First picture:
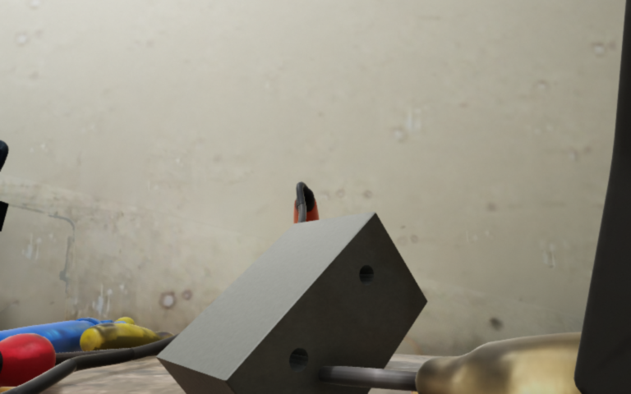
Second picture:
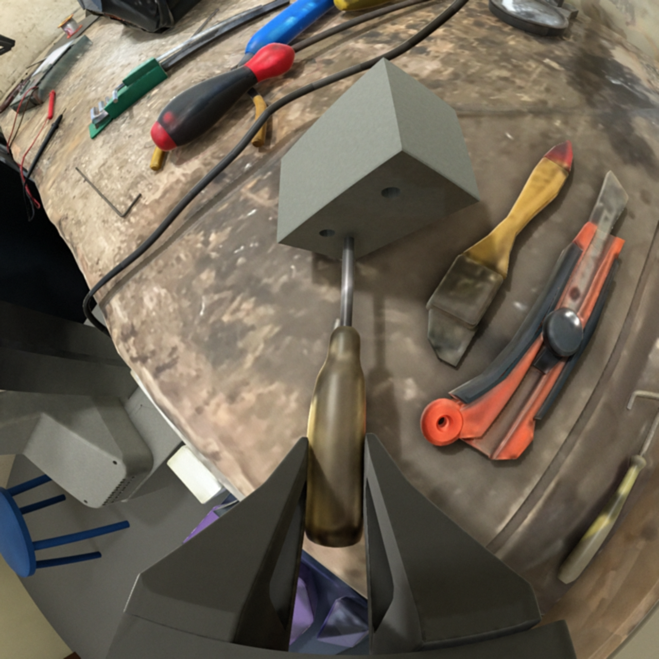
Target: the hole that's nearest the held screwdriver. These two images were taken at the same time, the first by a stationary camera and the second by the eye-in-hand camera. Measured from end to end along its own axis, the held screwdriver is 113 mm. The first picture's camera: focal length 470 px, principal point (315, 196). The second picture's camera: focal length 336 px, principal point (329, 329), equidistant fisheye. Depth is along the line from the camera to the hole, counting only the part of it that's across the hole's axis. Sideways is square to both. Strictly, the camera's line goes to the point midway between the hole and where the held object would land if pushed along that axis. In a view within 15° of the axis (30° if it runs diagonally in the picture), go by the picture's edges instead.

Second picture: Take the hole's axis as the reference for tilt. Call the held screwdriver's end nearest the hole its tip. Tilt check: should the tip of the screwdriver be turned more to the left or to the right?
left
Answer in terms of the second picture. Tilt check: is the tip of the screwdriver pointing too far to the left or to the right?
right
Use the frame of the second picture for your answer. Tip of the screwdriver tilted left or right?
Right
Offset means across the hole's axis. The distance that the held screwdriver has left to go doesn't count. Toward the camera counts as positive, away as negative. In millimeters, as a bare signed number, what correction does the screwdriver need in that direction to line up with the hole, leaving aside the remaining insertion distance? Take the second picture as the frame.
2.9
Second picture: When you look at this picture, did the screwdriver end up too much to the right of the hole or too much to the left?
right
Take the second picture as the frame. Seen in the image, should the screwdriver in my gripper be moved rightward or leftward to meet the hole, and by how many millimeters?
Leftward, 8.5 mm
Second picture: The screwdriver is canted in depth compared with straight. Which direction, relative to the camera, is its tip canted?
Away from the camera
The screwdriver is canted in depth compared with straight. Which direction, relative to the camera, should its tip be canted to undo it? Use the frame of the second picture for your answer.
Toward the camera
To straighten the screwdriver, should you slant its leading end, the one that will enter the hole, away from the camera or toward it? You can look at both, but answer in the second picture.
toward
